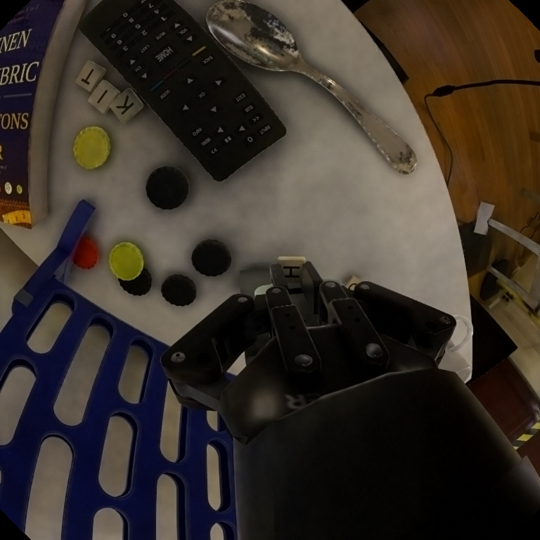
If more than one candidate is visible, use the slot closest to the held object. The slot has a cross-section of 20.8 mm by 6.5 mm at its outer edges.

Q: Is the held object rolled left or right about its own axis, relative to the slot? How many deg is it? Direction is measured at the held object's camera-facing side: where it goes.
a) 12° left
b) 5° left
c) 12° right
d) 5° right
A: a
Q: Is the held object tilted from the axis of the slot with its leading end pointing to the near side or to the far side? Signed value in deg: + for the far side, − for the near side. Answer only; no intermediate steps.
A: -3
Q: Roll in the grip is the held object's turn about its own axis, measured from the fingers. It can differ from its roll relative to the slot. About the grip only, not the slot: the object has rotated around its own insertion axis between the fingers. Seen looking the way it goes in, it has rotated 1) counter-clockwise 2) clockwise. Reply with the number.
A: 2
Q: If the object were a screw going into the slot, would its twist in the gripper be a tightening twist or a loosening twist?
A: It would be a tightening twist of 10 degrees.
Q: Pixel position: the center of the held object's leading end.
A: (291, 281)
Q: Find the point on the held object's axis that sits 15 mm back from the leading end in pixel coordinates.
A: (291, 263)
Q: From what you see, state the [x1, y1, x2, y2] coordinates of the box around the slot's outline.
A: [277, 287, 306, 295]
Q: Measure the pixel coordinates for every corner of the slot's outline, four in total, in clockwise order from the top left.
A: (277, 290), (304, 287), (306, 292), (278, 295)
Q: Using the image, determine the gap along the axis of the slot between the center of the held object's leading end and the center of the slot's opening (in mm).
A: 10 mm
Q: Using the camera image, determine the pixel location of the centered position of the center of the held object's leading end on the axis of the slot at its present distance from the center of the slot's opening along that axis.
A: (292, 280)
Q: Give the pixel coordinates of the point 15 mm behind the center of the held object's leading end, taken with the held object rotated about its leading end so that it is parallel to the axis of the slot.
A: (291, 263)
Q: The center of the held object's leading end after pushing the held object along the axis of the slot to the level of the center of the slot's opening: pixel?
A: (290, 292)
